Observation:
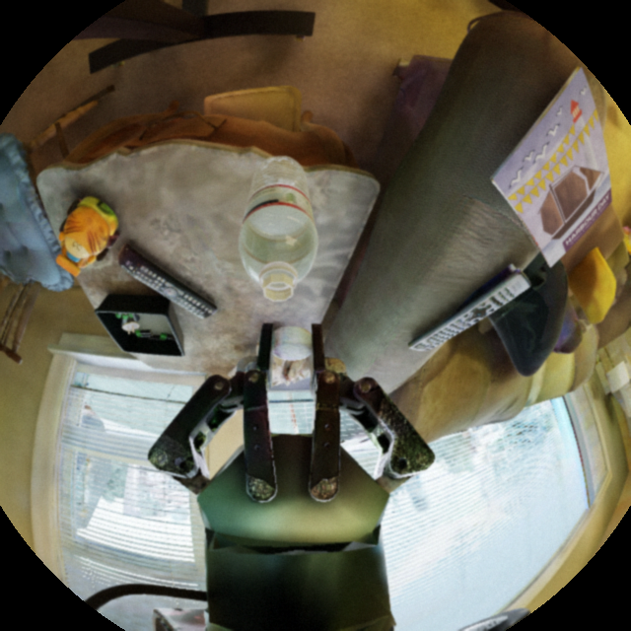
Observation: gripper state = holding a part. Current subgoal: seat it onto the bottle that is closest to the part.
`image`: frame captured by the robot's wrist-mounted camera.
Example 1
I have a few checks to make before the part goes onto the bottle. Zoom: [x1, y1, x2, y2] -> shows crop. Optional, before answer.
[230, 240, 360, 370]
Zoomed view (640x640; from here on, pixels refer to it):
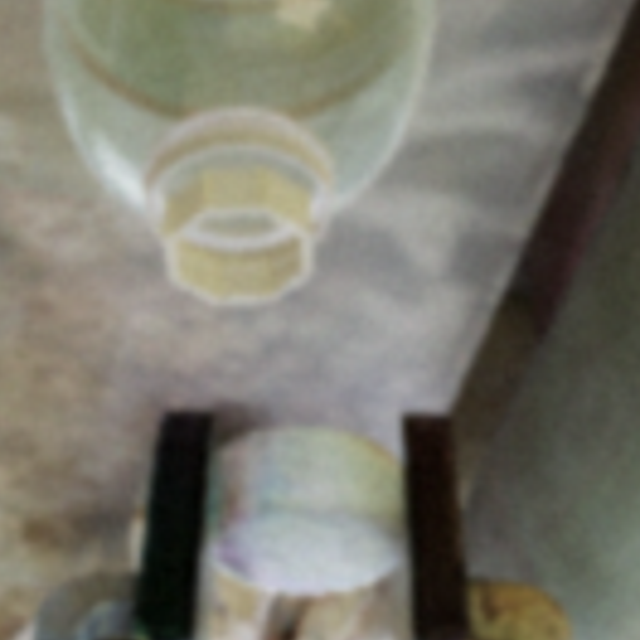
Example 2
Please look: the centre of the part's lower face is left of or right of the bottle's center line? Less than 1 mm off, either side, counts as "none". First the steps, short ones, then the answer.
Leading end at (304,479), bottle at (239,258)
Gap along the axis ≈ 29.4 mm
Pushed straight on, it lands at (294,303)
Its miss has a component of 53.9 px right
Scale that way ≈ 7.12 px/mm
Offset = 53.9 / 7.12 = 7.6 mm
Answer: Right
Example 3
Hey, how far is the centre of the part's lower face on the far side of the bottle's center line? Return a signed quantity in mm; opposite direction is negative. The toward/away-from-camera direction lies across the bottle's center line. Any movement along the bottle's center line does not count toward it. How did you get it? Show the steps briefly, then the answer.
Leading end at (304,479), bottle at (239,258)
Gap along the axis ≈ 29.4 mm
Pushed straight on, it lands at (294,303)
Its miss has a component of 47.0 px farther from the camera
Scale that way ≈ 4.55 px/mm
Offset = 47.0 / 4.55 = 10.3 mm
Answer: +10.3
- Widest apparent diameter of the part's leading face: 205 px
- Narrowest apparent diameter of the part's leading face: 100 px
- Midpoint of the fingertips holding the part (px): (303,457)
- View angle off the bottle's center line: 49°
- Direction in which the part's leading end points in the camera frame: [-0.04, -0.83, 0.56]
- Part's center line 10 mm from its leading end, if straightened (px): (308,548)
